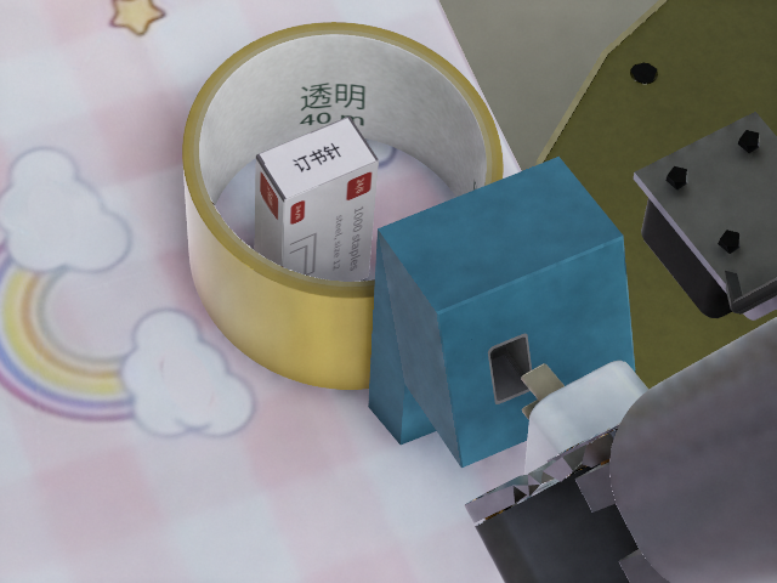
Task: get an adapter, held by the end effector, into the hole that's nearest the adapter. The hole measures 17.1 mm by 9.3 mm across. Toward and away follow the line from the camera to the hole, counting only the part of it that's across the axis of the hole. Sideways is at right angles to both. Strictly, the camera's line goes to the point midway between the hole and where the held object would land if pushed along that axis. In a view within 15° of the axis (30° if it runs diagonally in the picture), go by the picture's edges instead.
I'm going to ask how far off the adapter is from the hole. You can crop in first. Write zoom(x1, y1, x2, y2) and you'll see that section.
zoom(420, 280, 610, 470)
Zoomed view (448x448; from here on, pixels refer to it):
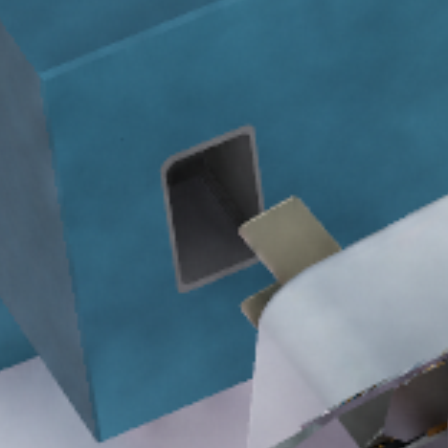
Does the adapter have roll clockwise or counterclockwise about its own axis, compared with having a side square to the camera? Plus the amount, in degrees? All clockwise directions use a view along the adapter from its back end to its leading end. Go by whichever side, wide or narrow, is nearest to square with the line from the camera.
Clockwise, 20°
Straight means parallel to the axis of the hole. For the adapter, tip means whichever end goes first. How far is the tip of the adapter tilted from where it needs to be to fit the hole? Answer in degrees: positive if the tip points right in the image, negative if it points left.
-2°
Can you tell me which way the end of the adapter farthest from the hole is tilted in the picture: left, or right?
Right
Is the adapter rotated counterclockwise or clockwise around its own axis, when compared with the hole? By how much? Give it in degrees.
Counterclockwise, 1°
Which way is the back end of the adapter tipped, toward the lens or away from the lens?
Away from the lens
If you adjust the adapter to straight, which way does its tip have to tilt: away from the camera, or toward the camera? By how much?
Away from the camera, 14 degrees
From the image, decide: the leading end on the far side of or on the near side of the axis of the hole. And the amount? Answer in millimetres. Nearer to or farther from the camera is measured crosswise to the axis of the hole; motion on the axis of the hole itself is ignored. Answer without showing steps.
Near side, 5.3 mm
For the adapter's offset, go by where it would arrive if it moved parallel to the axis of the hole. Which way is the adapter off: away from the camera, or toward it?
toward
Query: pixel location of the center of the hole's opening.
[215, 209]
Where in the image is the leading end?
[265, 248]
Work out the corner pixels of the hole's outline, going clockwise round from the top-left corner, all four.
[164, 165], [249, 130], [265, 252], [181, 287]
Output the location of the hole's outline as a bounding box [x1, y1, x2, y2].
[164, 130, 265, 287]
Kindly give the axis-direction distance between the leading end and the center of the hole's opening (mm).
12.4 mm
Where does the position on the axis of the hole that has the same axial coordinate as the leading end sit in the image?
[271, 287]
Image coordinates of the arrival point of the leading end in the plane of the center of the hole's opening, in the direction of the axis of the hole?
[208, 170]
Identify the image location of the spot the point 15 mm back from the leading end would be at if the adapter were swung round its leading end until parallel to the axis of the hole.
[335, 346]
